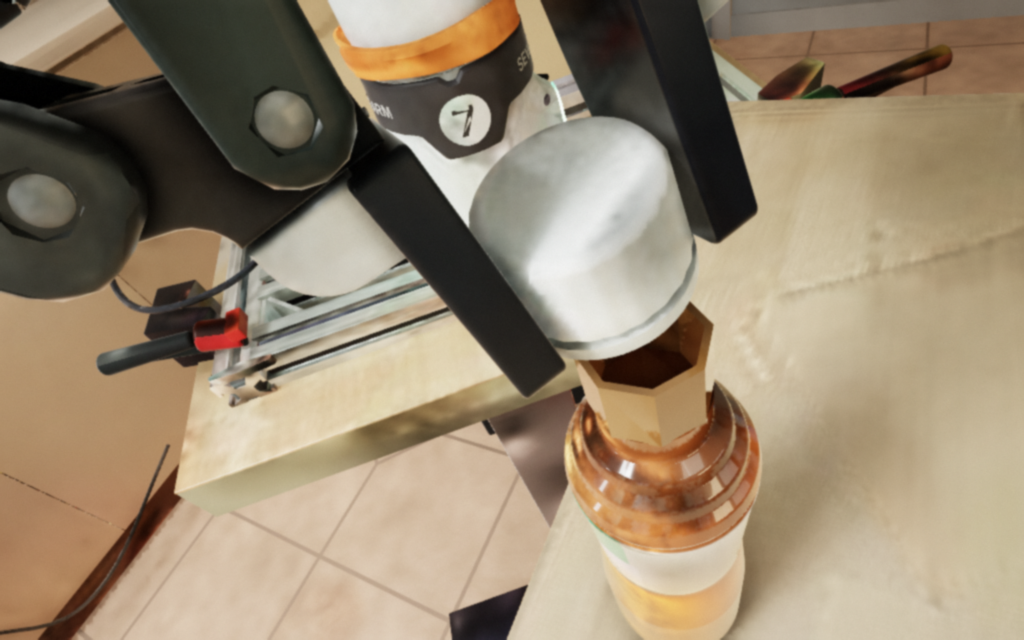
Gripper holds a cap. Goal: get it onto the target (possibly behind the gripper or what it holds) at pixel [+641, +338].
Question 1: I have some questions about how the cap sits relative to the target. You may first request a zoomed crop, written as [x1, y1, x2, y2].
[410, 40, 850, 480]
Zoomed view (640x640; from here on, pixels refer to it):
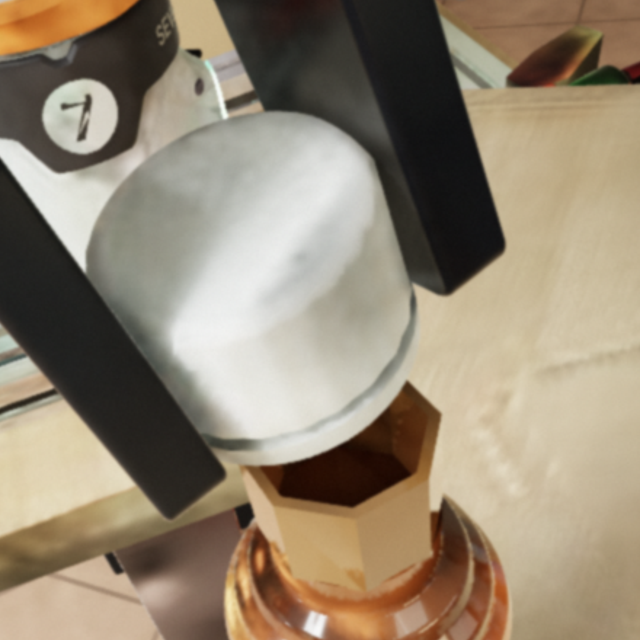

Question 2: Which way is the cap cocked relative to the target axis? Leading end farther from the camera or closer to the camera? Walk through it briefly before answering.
If it were straight, the cap would be seen about 46° from end-on
It's seen about 39° from end-on
Its upper end leans 46 - 39 = 7° closer to the camera, so its leading end points farther from the camera
Answer: Farther

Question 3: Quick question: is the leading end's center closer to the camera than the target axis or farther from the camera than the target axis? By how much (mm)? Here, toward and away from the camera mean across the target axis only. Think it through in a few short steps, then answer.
Leading end at (276, 344), target at (336, 433)
Gap along the axis ≈ 15.4 mm
Pushed straight on, it lands at (296, 433)
Its miss has a component of 7.3 px farther from the camera
Scale that way ≈ 6.5 px/mm
Offset = 7.3 / 6.5 = 1.1 mm
Answer: 1.1 mm farther

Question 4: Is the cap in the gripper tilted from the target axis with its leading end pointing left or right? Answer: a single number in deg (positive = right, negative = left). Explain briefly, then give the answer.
Leading end at (276, 344)
20 mm back along its center line: (216, 214)
If it were straight, that would be at (242, 188)
The difference has a component of 29.2 px left
At about 11.38 px/mm, that's 29.2 / 11.38 = 2.6 mm
Its upper end leans asin(2.6 / 20) = 7° that way, so its leading end points right
Answer: +7
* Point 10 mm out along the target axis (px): (327, 377)
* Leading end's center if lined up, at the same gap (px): (321, 343)
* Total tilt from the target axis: 10°
